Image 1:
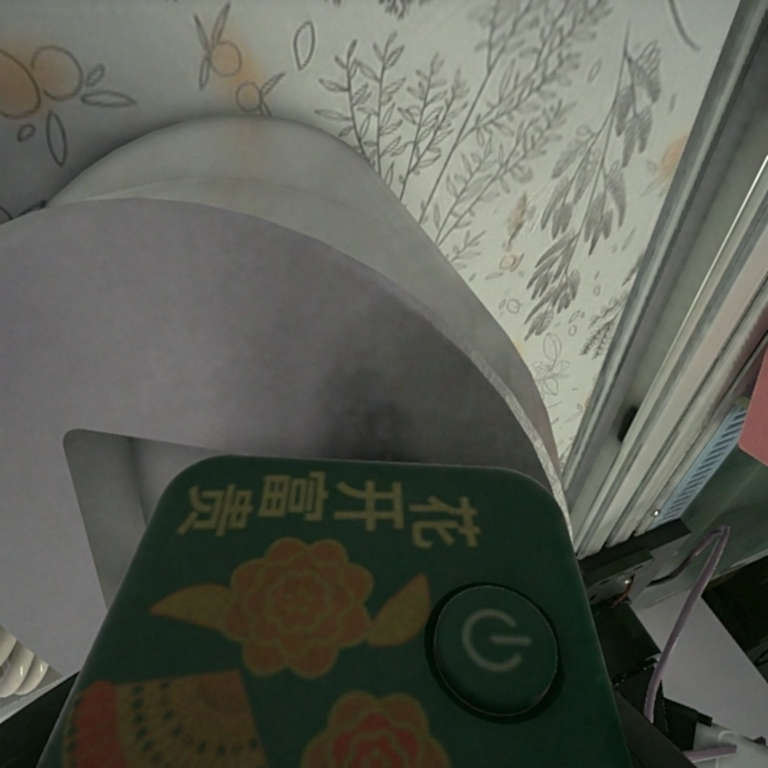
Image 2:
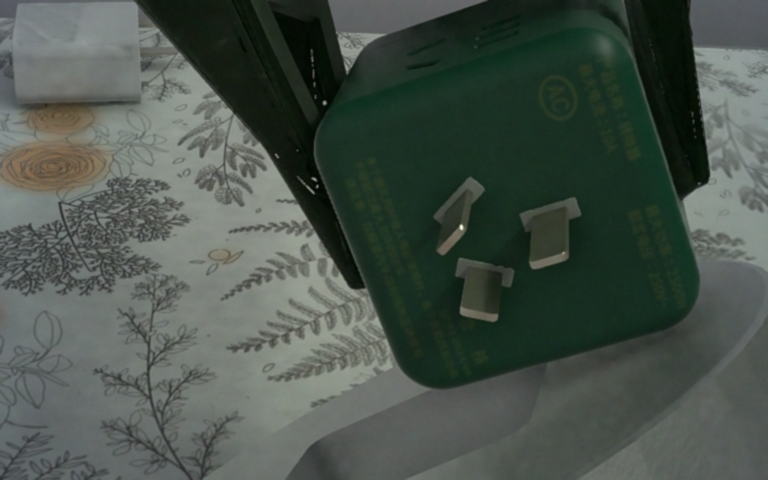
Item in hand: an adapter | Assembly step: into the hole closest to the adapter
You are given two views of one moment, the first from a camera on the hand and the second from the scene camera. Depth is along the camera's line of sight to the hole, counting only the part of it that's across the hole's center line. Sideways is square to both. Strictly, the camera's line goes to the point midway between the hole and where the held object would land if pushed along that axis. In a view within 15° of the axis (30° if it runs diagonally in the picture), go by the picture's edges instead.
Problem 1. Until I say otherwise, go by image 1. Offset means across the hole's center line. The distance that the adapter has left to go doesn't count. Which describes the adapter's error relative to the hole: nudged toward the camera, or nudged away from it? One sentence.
It's nudged toward the camera.
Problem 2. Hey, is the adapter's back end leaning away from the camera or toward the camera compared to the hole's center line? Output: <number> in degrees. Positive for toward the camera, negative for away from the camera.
-8
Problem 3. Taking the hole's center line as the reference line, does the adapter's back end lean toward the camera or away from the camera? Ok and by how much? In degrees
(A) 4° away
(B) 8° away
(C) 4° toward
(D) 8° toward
B
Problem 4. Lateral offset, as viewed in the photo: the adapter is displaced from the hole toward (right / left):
Right
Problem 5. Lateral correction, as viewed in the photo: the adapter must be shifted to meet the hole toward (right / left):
Left
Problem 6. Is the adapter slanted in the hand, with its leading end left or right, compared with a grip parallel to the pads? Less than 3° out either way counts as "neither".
neither
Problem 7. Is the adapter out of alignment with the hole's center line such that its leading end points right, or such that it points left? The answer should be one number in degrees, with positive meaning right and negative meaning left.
-12
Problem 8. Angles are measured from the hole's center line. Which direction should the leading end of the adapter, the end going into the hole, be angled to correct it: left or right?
right
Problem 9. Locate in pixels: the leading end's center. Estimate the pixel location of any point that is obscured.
(364, 557)
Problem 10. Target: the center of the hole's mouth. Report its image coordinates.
(211, 559)
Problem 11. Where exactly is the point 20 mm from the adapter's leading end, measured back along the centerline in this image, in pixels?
(355, 672)
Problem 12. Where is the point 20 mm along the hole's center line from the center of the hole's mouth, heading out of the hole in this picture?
(162, 638)
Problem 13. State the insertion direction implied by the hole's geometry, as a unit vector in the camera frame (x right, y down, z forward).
[0.17, -0.45, 0.87]
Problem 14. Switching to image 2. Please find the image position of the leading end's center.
(558, 304)
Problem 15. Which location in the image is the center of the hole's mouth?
(406, 435)
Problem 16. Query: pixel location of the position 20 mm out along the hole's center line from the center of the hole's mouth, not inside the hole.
(360, 344)
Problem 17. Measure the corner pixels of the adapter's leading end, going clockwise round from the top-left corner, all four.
(452, 283), (670, 220), (691, 330), (430, 401)
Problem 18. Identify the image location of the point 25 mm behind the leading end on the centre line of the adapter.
(518, 191)
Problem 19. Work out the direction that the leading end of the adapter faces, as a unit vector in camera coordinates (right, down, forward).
[0.35, 0.89, 0.31]
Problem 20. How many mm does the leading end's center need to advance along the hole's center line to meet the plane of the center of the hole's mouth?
8.2 mm
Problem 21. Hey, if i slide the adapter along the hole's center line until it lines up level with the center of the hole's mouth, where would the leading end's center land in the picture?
(576, 341)
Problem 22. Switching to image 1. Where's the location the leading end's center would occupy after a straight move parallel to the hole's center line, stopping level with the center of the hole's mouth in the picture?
(373, 527)
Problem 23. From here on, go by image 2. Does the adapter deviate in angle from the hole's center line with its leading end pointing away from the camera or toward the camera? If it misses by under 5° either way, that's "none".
away
